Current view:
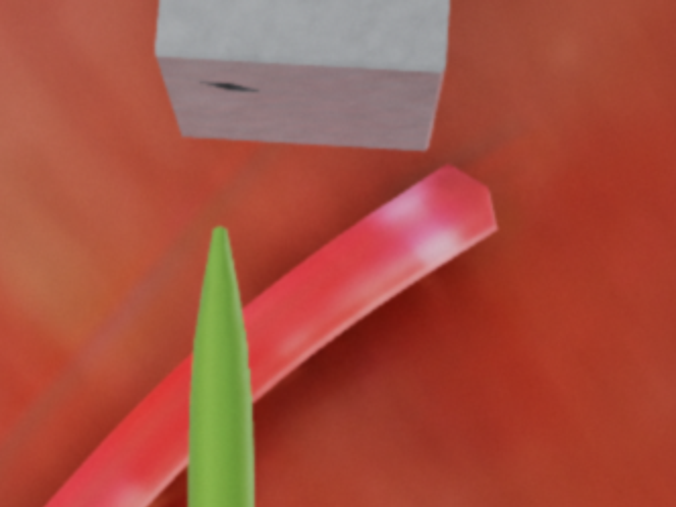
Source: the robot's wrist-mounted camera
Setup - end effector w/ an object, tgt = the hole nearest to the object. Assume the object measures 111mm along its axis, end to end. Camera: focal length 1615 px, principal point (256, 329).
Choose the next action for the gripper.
Tilt the object's tail end 5° to the left and 2° away from the viewer, pivoting on its leading end. Move the object 2.4 mm away from the viewer. Then slide it straight in.

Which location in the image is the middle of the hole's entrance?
(231, 87)

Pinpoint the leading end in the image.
(220, 226)

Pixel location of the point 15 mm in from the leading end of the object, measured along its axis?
(220, 370)

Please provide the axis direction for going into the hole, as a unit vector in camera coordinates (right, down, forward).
[0.07, -0.98, 0.16]

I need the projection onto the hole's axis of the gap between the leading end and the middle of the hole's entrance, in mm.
15.7

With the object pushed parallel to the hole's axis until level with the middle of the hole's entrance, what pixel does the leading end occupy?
(231, 79)

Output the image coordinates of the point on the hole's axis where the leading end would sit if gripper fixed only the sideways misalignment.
(219, 231)
